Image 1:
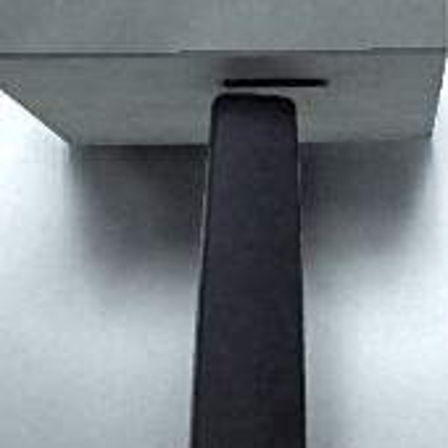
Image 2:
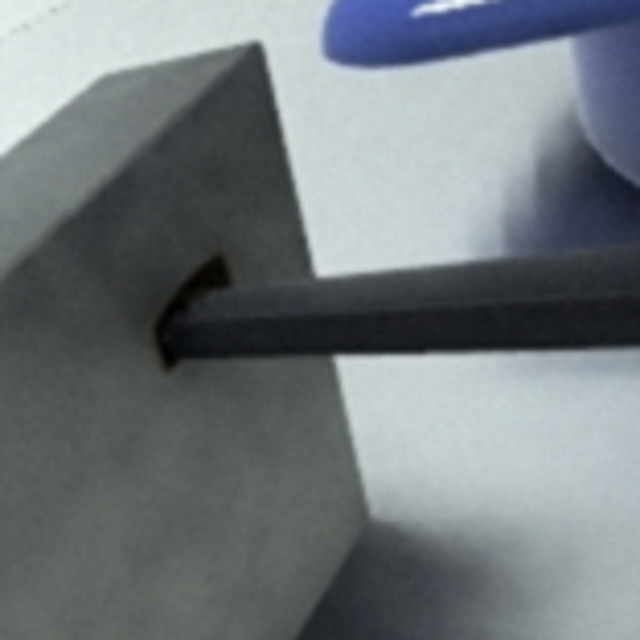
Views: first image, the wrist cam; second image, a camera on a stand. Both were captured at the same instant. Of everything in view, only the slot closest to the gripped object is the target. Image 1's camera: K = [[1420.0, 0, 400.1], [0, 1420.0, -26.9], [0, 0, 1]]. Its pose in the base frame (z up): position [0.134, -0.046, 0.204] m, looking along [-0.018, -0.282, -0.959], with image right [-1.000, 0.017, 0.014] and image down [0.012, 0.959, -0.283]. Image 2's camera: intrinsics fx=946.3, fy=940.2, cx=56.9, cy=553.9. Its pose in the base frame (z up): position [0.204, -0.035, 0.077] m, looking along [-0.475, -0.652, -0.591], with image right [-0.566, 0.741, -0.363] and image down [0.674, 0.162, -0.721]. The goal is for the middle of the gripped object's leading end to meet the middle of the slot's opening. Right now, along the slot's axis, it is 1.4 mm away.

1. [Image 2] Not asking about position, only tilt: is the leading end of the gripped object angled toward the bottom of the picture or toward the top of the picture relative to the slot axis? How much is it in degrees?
4 deg down
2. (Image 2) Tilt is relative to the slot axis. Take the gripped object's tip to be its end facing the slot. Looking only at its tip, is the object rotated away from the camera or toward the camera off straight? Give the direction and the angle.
Away from the camera, 2°
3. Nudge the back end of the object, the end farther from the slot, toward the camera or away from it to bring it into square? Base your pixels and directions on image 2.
Away from it
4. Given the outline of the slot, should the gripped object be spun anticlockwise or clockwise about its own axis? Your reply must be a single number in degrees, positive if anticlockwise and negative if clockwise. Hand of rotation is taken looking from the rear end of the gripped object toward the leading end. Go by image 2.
16
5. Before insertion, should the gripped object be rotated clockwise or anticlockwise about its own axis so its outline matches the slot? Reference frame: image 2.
Anticlockwise
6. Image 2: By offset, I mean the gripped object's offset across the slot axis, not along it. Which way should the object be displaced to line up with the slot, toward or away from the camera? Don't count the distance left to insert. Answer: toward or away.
away
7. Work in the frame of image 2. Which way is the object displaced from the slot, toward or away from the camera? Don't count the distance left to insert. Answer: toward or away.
toward
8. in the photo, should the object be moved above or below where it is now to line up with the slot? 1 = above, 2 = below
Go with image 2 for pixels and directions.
1
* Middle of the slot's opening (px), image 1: (273, 82)
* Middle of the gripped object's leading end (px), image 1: (254, 94)
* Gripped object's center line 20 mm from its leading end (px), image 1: (251, 268)
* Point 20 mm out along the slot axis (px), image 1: (272, 256)
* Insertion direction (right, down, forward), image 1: [-0.02, -0.96, 0.28]
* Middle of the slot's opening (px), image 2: (193, 309)
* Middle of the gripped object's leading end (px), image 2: (193, 321)
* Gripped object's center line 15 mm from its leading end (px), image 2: (366, 307)
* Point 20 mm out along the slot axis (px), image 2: (432, 307)
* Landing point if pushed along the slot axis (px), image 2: (179, 321)
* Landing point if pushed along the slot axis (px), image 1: (254, 82)
